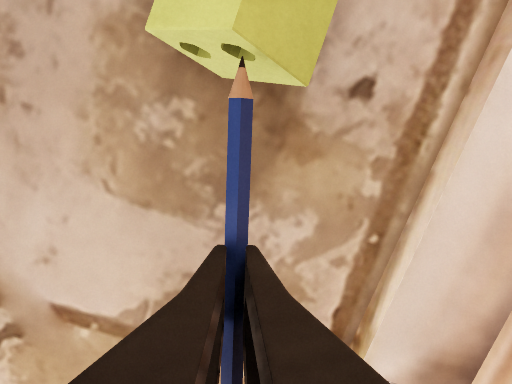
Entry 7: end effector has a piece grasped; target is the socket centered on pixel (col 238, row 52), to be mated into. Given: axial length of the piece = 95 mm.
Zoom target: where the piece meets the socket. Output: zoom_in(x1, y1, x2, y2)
zoom_in(160, 0, 370, 210)
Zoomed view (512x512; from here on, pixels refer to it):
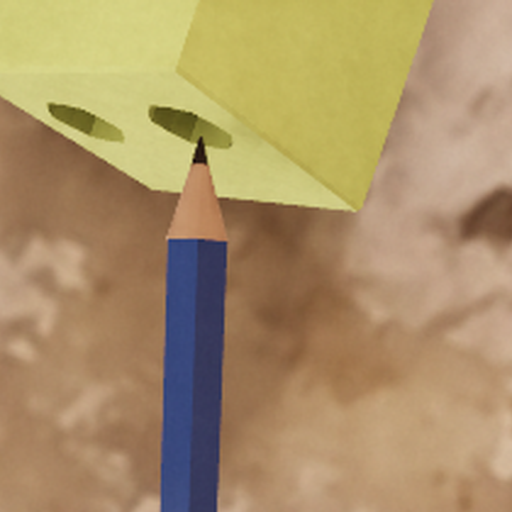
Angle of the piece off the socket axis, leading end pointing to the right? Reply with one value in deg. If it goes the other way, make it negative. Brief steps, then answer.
Leading end at (200, 136)
30 mm back along its center line: (191, 414)
If it were straight, that would be at (110, 400)
The difference has a component of 83.0 px to the right
At about 9.14 px/mm, that's 83.0 / 9.14 = 9.1 mm
Its tail end leans asin(9.1 / 30) = 18° that way, so its leading end points to the left
=> -18
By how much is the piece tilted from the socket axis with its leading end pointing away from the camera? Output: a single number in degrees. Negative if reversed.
-6
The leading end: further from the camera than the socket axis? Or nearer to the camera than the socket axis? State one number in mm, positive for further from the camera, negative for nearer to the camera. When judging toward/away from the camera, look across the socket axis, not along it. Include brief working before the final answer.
Leading end at (200, 136), socket at (190, 128)
Gap along the axis ≈ 2.6 mm
Pushed straight in, it lands at (208, 113)
Its miss has a component of 19.9 px nearer to the camera
Scale that way ≈ 2.76 px/mm
Offset = 19.9 / 2.76 = 7.2 mm
=> -7.2
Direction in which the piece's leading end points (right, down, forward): [0.04, -0.99, -0.14]
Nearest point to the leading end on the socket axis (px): (183, 149)
